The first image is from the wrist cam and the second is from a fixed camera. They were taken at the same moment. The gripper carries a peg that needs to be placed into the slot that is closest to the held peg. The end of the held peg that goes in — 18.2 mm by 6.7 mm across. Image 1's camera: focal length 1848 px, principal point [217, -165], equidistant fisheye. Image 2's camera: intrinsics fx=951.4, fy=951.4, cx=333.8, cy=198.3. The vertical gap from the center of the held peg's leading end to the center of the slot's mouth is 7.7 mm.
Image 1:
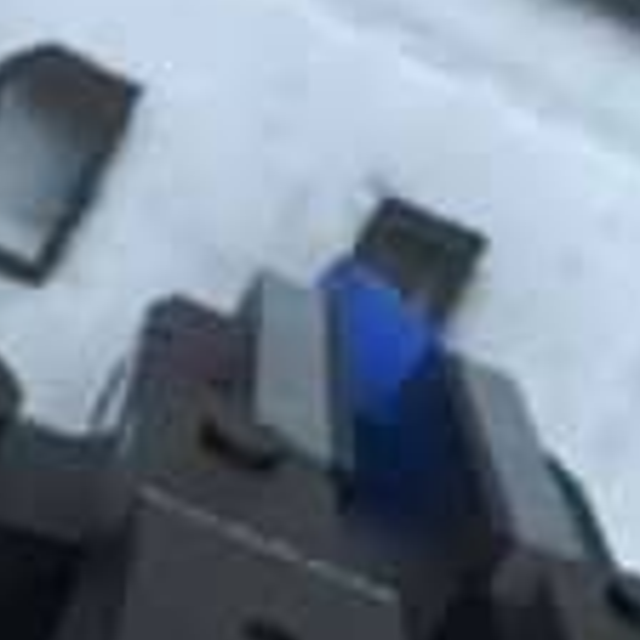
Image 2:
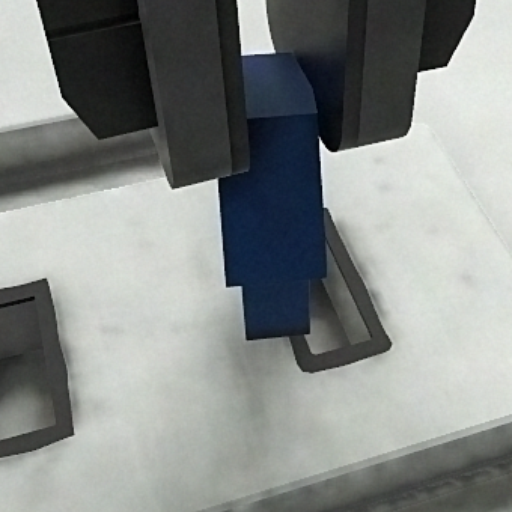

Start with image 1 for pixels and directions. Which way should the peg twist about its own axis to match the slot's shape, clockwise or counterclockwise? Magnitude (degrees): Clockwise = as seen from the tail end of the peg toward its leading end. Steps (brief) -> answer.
Across its leading end, its midline runs from [279, 327] to [337, 368]
Matched to the slot, that would run from [275, 333] to [341, 362]
So it's rolled about 12° clockwise
Final answer: Counterclockwise, 12°

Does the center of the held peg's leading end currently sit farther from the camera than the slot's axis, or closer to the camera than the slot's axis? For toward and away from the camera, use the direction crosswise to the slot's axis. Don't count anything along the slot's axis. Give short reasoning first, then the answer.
Image 1: leading end at [308, 348], slot at [379, 324]
Image 2: leading end at [270, 272], slot at [316, 285]
Let g be the gap along the axis, d the offset away from image 1's camera, and s the offset to the right in image 1
s ≈ -6.8 mm
In image 1 it looks 1.0 mm out along the axis: 0.34 g + 0.94 d + 0.05 s = 1.0
In image 2 it looks 1.3 mm out along the axis: 0.64 g - 0.46 d + 0.62 s = 1.3
Solving: g = 7.7 mm, d = -1.3 mm
Final answer: Closer

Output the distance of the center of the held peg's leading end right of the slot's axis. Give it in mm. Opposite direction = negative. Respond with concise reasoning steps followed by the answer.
Leading end at [308, 348], slot at [379, 324]
Gap along the axis ≈ 7.7 mm
Pushed straight in, it lands at [306, 320]
Its miss has a component of 71.7 px left
Scale that way ≈ 10.5 px/mm
Offset = 71.7 / 10.5 = 6.8 mm
Final answer: -6.8

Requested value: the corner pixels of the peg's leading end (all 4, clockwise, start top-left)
[342, 252], [399, 294], [275, 440], [218, 399]

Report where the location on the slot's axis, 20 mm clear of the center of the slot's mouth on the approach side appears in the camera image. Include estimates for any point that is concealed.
[393, 400]

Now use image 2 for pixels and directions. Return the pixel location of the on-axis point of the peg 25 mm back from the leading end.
[261, 92]

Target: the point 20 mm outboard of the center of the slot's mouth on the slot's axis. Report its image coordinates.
[318, 163]

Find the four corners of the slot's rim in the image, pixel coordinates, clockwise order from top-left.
[263, 236], [320, 222], [375, 339], [311, 356]

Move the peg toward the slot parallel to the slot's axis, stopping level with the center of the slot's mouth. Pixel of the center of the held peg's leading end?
[271, 315]

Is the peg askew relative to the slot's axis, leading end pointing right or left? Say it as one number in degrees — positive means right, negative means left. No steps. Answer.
1
